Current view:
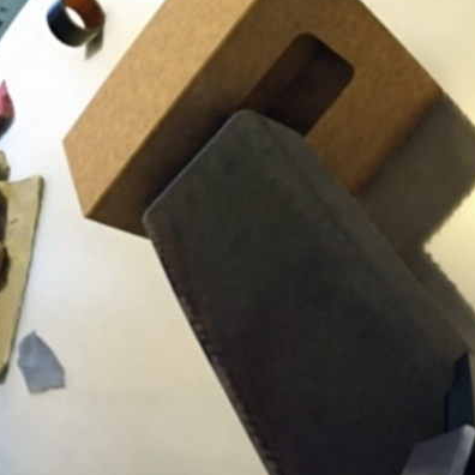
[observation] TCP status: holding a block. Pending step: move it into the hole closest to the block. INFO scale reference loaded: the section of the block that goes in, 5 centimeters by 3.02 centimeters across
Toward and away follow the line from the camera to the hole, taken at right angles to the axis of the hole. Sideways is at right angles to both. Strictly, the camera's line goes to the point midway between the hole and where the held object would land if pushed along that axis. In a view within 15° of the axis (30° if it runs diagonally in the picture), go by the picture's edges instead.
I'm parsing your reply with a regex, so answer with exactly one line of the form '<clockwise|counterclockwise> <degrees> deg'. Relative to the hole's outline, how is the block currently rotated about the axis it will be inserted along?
counterclockwise 2 deg
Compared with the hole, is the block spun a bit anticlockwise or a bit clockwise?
anticlockwise
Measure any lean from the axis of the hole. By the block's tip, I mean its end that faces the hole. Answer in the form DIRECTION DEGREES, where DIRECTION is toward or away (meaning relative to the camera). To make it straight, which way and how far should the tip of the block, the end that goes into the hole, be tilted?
away 7
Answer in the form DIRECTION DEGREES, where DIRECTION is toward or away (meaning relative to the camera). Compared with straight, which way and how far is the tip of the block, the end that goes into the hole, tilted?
toward 7
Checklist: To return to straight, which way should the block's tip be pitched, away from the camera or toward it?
The tip should be pitched 7° away from the camera.
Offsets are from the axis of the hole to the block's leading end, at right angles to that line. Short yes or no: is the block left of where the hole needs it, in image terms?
Yes
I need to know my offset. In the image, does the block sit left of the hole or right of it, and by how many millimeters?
Left of it, 27.1 mm
